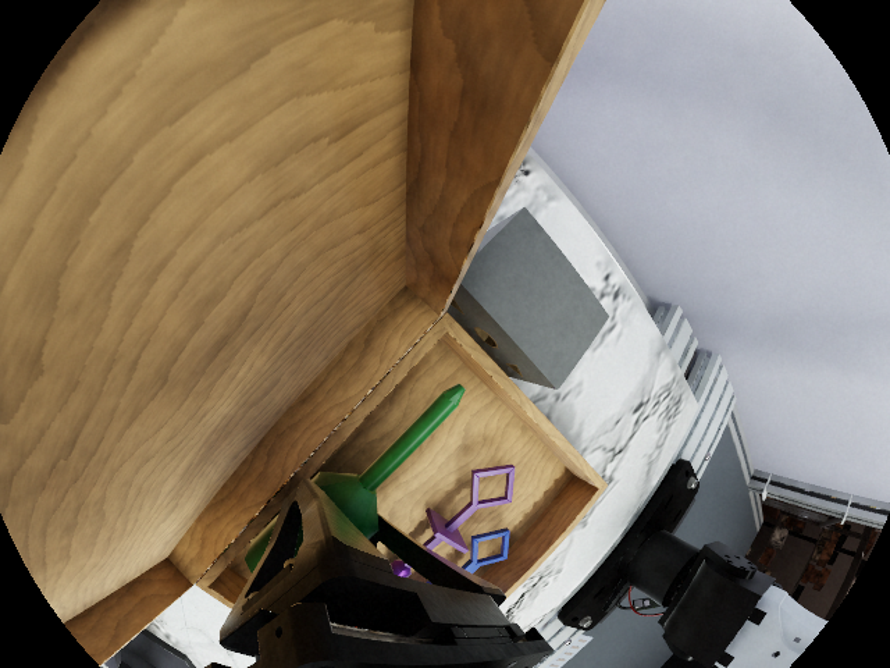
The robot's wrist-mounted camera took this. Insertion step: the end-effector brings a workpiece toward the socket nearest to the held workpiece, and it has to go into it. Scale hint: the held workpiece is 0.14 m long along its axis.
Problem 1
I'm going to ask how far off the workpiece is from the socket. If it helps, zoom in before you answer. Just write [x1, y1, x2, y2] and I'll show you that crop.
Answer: [400, 290, 580, 470]
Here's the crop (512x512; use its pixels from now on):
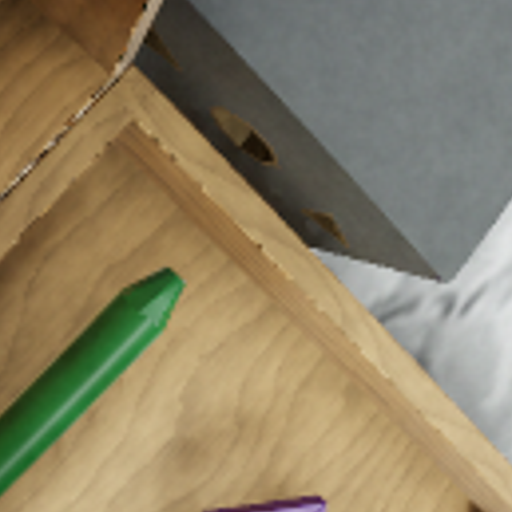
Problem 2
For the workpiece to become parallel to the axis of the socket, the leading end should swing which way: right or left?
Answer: Left
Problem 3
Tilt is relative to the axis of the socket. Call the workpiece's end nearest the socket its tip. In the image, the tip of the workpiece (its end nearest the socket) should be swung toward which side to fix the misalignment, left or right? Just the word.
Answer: left
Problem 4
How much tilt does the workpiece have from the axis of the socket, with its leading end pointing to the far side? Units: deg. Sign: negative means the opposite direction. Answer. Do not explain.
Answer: -5
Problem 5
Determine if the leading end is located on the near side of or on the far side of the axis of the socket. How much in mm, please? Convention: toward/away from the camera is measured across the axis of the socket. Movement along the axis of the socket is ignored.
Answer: Can't tell exactly from this view: somewhere between 0 mm and 10 mm to the far side. A closer look or another angle would help.
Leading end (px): (176, 273)
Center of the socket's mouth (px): (244, 137)
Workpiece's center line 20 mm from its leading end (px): (85, 368)
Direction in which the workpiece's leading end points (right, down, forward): [0.69, -0.72, 0.11]
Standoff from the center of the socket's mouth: 22 mm
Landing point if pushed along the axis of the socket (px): (271, 166)
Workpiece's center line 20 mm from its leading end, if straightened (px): (88, 371)
